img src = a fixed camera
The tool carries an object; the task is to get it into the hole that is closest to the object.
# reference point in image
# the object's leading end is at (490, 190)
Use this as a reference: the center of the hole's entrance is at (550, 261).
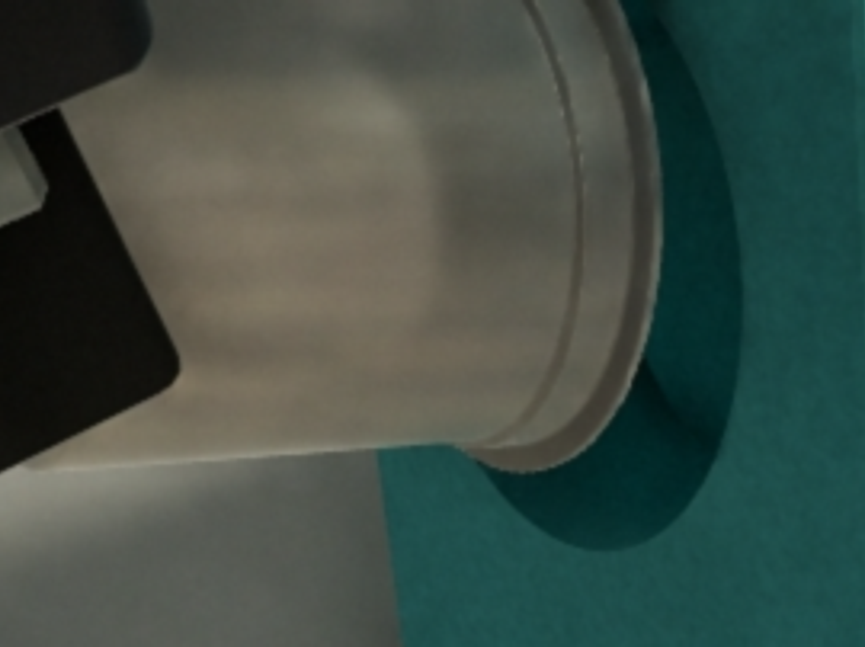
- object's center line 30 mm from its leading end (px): (164, 210)
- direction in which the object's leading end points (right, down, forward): [0.78, -0.21, 0.59]
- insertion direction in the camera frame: [0.78, -0.24, 0.58]
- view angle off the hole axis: 57 deg
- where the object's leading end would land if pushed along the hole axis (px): (528, 186)
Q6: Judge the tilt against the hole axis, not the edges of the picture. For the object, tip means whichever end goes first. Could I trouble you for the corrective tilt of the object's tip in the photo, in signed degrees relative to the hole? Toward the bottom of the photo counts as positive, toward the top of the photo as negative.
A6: -2°
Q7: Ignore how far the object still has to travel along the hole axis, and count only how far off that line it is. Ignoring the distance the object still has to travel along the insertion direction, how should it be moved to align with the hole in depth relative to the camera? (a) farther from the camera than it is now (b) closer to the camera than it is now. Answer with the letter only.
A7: b
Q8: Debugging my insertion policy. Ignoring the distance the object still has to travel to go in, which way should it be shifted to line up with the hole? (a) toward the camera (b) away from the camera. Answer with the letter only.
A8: a
